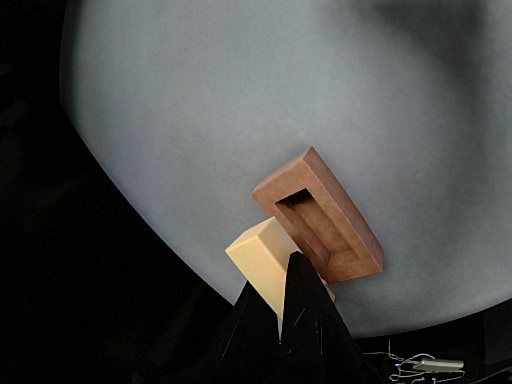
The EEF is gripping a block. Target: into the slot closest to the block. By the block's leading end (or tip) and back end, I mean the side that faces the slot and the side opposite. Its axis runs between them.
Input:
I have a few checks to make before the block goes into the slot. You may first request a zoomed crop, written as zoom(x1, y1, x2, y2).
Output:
zoom(230, 170, 420, 360)
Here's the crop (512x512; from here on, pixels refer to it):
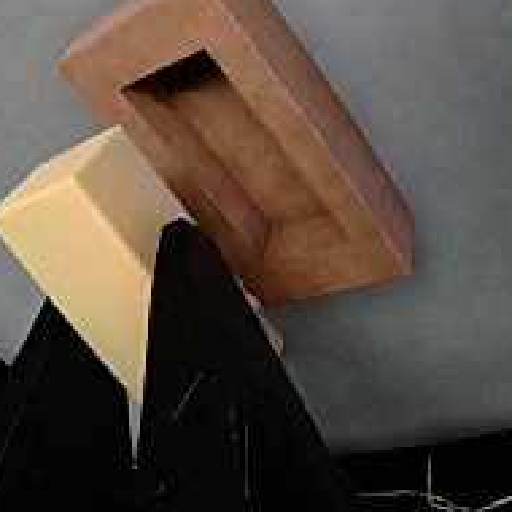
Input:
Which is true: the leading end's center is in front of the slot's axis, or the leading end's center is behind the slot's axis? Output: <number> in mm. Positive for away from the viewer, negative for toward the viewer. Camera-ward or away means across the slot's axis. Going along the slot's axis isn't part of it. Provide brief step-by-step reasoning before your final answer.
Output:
Leading end at (165, 256), slot at (241, 170)
Gap along the axis ≈ 29.6 mm
Pushed straight in, it lands at (211, 164)
Its miss has a component of 6.2 px away from the viewer
Scale that way ≈ 3.04 px/mm
Offset = 6.2 / 3.04 = 2.0 mm
=> 2.0
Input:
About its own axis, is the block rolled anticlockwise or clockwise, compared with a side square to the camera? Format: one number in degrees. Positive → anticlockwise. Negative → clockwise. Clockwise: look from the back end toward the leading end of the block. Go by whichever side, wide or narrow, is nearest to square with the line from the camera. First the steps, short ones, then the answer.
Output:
Across its leading end, its midline runs from (79, 140) to (240, 354)
Square to the camera, that would run from (39, 189) to (294, 319)
So it's rolled about 32° clockwise
=> -32
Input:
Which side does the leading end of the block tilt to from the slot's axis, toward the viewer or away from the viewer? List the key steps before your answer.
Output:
If it were straight, the block would be seen about 55° from end-on
It's seen about 41° from end-on
Its back end leans 55 - 41 = 14° toward the viewer, so its leading end points away from the viewer
=> away
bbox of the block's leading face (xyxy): [44, 123, 281, 359]
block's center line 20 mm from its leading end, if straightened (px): (125, 334)
